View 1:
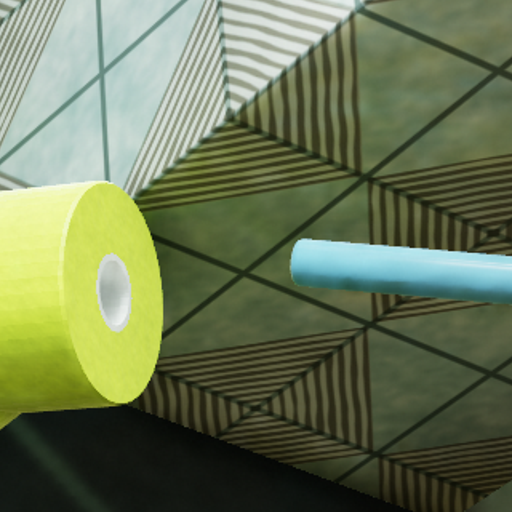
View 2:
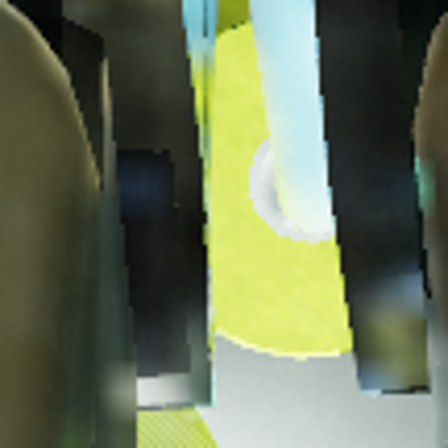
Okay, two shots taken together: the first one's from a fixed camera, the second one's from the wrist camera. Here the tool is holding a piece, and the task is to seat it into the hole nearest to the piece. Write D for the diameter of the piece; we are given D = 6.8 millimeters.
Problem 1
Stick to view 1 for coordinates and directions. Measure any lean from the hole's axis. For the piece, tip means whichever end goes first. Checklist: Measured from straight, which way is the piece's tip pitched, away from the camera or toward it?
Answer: The tip is pitched 9° toward the camera.

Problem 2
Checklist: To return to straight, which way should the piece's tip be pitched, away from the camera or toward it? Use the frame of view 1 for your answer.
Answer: The tip should be pitched 9° away from the camera.

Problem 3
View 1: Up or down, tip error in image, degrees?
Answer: Up 10°

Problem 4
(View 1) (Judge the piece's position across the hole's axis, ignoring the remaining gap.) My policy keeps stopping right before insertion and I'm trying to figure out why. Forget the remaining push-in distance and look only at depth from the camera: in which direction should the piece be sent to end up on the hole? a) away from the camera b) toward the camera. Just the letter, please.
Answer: b

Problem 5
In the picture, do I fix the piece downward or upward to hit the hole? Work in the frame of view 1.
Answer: Fix it downward in the picture.
